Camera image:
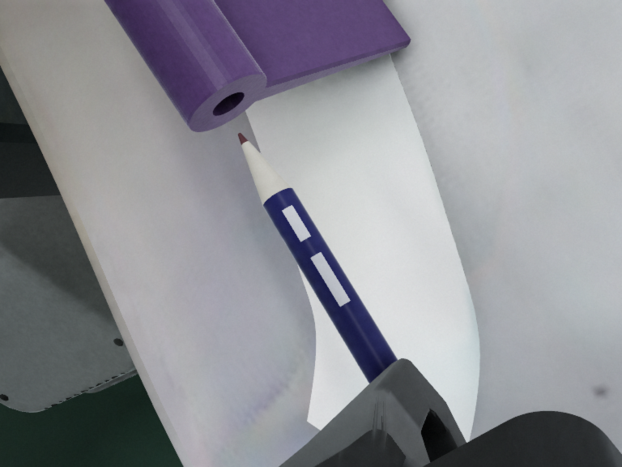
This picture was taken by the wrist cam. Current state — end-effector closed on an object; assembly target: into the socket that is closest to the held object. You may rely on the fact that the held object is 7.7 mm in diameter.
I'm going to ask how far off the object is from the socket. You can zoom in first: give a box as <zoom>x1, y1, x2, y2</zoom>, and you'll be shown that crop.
<zoom>110, 20, 340, 250</zoom>
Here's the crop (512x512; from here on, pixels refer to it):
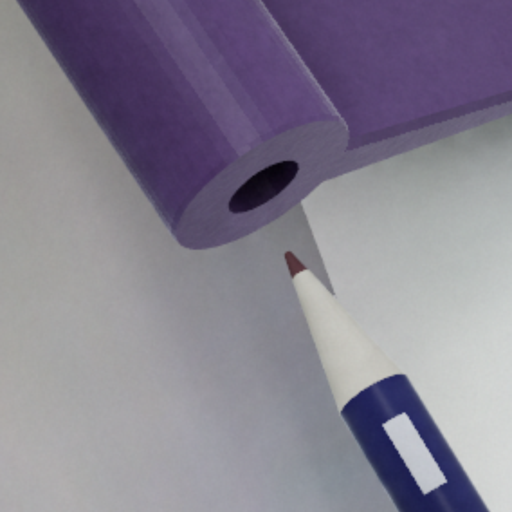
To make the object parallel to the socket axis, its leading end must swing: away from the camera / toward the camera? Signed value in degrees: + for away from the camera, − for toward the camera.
-4
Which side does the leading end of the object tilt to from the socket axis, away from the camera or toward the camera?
away
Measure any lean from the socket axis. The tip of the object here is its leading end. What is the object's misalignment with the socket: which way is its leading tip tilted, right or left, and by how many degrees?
Right, 3 degrees
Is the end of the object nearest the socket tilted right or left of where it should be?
right
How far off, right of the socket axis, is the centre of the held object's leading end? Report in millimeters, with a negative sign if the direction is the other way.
-2
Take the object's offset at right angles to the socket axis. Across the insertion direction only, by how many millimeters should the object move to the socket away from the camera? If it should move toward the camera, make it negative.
+5 mm
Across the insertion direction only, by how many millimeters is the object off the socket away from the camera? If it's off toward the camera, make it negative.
-5 mm
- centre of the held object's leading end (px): [286, 251]
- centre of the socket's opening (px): [263, 186]
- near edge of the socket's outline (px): [255, 174]
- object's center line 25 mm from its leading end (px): [411, 457]
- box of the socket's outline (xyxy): [228, 160, 298, 213]
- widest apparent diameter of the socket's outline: 82 px
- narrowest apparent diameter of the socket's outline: 30 px
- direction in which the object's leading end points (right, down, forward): [-0.51, -0.83, 0.22]
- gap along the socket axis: 9 mm
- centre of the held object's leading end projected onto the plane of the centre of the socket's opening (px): [239, 181]
